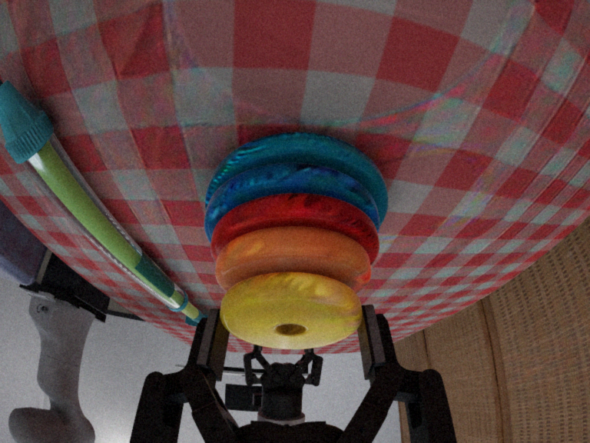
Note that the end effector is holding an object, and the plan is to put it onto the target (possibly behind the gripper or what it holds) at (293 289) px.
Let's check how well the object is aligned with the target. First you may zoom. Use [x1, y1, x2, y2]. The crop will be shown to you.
[160, 160, 420, 420]
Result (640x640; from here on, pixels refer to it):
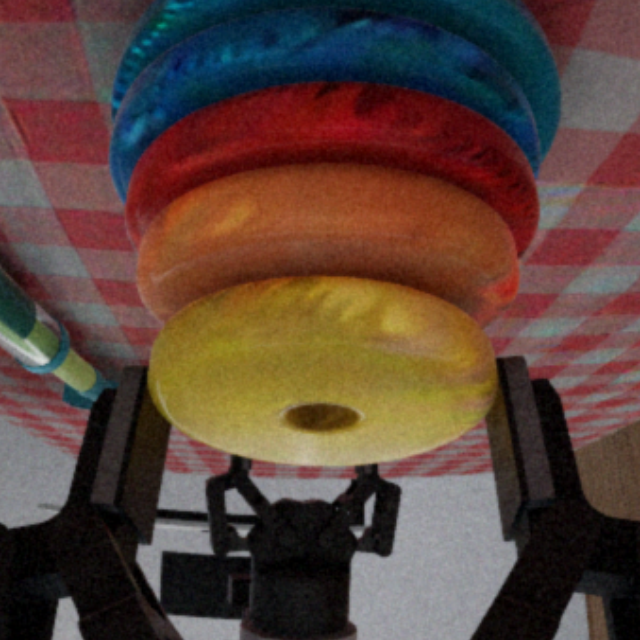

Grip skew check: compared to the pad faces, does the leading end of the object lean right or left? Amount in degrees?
0°

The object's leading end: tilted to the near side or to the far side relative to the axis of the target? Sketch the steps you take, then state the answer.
Leading end at [323, 362]
10 mm back along its center line: [322, 401]
If it were straight, that would be at [323, 404]
The difference has a component of 1.8 px to the near side
At about 0.98 px/mm, that's 1.8 / 0.98 = 1.8 mm
Its back end leans asin(1.8 / 10) = 10° that way, so its leading end points to the far side
Answer: Far side

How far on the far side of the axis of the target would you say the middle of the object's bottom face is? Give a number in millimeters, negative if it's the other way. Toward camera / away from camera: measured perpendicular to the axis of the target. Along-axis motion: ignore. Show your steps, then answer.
Leading end at [323, 362], target at [328, 318]
Gap along the axis ≈ 8.8 mm
Pushed straight on, it lands at [323, 326]
Its miss has a component of 8.8 px to the far side
Scale that way ≈ 1.47 px/mm
Offset = 8.8 / 1.47 = 6.0 mm
Answer: +6.0

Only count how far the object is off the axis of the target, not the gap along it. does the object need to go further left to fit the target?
no

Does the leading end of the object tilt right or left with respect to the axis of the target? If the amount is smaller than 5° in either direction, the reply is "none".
none
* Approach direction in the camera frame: [-0.01, -0.82, 0.57]
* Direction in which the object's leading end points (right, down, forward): [0.00, -0.70, 0.71]
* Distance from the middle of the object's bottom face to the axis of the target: 6.1 mm
